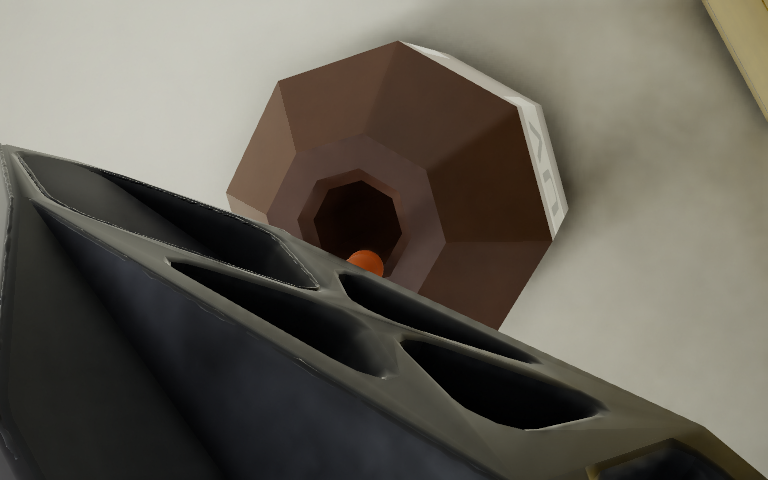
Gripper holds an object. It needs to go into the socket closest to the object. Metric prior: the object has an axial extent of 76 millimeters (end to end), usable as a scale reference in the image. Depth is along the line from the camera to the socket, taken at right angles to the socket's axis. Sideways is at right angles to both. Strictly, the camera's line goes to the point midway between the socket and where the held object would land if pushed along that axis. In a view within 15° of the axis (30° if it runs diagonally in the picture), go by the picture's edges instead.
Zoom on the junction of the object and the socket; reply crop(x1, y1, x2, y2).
crop(220, 90, 490, 360)
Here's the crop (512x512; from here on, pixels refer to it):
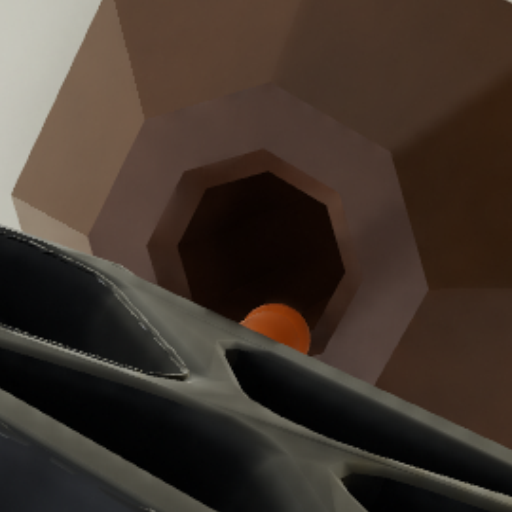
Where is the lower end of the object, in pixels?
(285, 332)
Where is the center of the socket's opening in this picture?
(253, 262)
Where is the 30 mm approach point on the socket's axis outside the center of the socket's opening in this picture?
(55, 356)
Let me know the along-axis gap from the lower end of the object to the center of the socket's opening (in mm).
0.6 mm
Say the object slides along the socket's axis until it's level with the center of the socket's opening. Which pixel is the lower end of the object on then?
(287, 330)
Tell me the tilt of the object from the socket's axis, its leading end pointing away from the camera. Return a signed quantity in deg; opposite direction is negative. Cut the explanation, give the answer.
0
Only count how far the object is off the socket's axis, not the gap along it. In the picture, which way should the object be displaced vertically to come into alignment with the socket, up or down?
Up
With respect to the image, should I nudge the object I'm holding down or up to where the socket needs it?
up
